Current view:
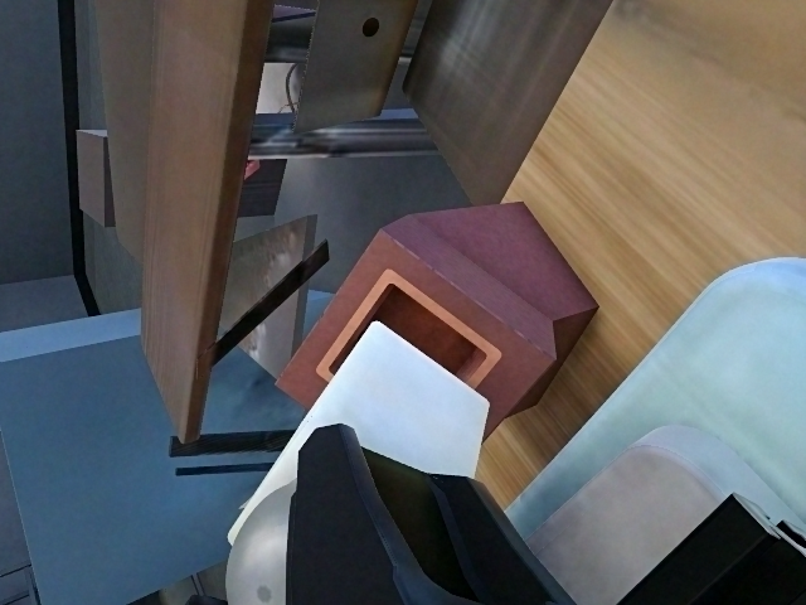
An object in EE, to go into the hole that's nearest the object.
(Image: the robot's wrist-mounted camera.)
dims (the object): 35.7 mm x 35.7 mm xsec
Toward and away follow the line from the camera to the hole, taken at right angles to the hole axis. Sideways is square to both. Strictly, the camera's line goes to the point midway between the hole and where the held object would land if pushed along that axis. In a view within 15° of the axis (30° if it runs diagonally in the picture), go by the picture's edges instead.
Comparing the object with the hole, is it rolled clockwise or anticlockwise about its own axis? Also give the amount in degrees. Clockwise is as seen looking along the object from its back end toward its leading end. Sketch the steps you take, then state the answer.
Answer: Across its leading end, its midline runs from (338, 371) to (449, 452)
Matched to the hole, that would run from (339, 371) to (449, 453)
So it's rolled about 1° anticlockwise
Final answer: anticlockwise, 1°
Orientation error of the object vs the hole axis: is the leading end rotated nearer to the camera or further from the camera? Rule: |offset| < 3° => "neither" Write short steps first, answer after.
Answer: Leading end at (394, 412)
20 mm back along its center line: (379, 443)
If it were straight, that would be at (373, 450)
The difference has a component of 8.7 px nearer to the camera
At about 3.9 px/mm, that's 8.7 / 3.9 = 2.2 mm
Its back end leans asin(2.2 / 20) = 6° that way, so its leading end points further from the camera
Final answer: further
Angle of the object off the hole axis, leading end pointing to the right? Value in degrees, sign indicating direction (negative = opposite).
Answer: -1
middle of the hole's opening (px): (405, 363)
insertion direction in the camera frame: [0.21, -0.25, 0.95]
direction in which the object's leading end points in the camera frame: [0.14, -0.16, 0.98]
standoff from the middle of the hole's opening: 31.0 mm
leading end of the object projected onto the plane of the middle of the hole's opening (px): (417, 369)
